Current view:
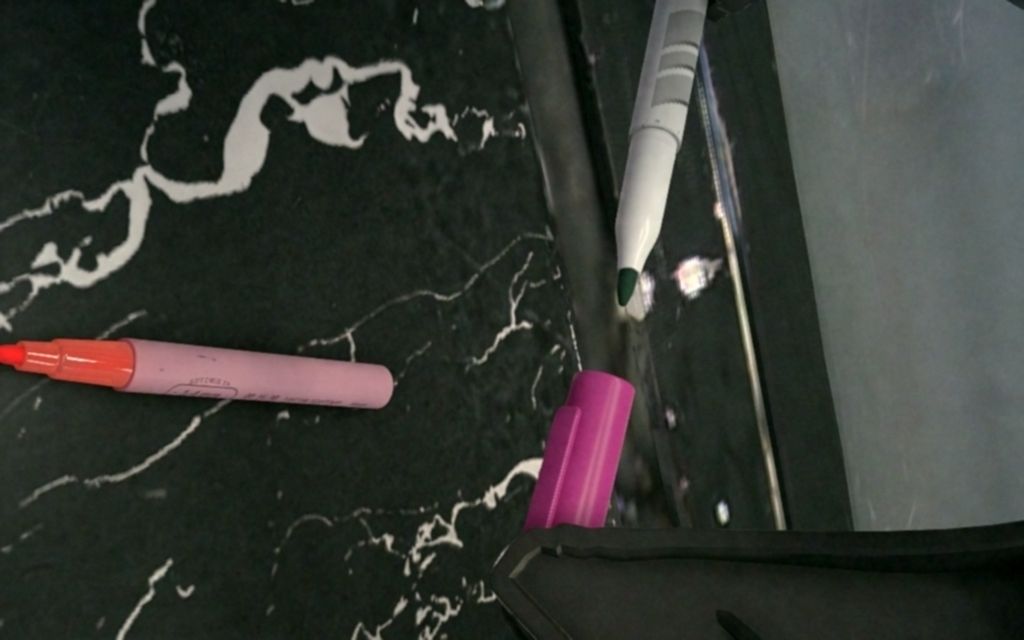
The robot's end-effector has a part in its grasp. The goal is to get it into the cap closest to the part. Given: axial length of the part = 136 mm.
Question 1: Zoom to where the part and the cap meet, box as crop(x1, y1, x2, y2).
crop(450, 110, 800, 460)
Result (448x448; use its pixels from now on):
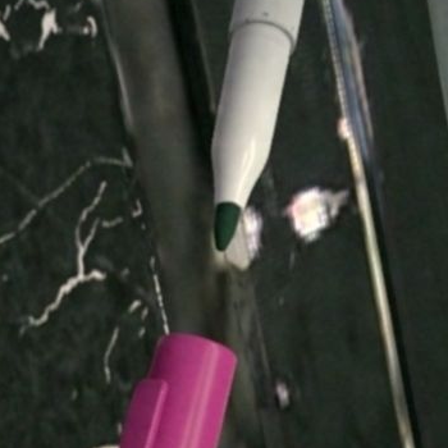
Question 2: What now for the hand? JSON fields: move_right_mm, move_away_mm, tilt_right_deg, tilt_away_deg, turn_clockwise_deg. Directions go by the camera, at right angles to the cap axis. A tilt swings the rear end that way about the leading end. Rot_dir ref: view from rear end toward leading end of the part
{"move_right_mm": 0.3, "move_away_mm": 4.4, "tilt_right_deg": 3, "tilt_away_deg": -8, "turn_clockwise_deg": 0}
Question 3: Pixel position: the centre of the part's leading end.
(220, 250)
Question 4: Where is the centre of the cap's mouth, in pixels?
(197, 349)
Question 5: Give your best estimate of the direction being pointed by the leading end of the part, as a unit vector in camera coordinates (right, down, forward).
[-0.21, 0.85, -0.48]
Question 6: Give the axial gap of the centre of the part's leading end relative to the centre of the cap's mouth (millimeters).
13 mm
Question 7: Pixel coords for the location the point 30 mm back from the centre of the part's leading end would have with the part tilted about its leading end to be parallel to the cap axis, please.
(268, 60)
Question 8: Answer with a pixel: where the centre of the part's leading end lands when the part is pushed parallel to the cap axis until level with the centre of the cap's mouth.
(197, 338)
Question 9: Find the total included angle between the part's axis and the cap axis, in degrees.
9 degrees
